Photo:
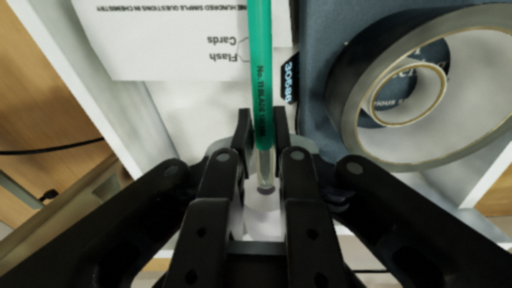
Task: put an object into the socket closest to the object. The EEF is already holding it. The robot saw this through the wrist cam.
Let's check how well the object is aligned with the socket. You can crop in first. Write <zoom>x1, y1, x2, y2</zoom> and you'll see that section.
<zoom>210, 130, 310, 230</zoom>
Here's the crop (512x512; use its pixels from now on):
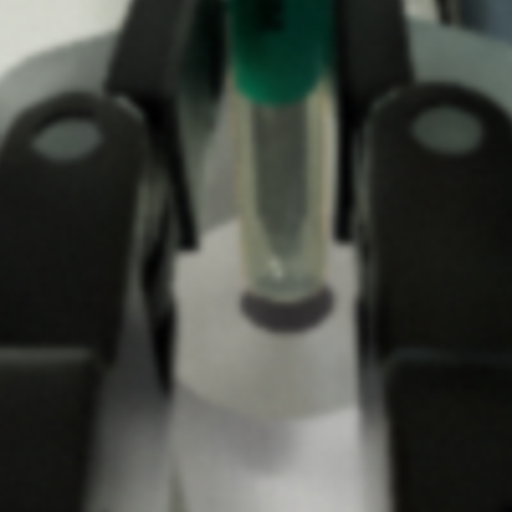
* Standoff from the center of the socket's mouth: 5 mm
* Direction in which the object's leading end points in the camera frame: [0.06, 0.79, 0.62]
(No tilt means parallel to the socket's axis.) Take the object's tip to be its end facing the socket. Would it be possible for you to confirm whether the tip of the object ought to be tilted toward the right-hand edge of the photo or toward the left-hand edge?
It ought to be tilted toward the right-hand edge.
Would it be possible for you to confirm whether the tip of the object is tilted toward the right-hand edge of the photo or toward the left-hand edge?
It is tilted toward the left-hand edge.
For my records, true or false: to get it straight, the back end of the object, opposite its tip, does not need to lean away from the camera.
False
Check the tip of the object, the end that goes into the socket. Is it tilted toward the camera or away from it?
Away from it
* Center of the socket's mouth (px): [287, 301]
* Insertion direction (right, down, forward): [0.09, 0.84, 0.54]
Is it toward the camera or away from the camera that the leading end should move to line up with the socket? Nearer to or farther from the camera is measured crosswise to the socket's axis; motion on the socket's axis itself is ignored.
Away
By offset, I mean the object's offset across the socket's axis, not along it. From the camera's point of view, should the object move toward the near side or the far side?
Toward the far side.
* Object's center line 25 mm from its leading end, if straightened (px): [275, 172]
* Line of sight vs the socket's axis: 43 degrees
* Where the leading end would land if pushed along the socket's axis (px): [286, 310]
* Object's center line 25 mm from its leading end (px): [281, 182]
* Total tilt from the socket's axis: 6 degrees
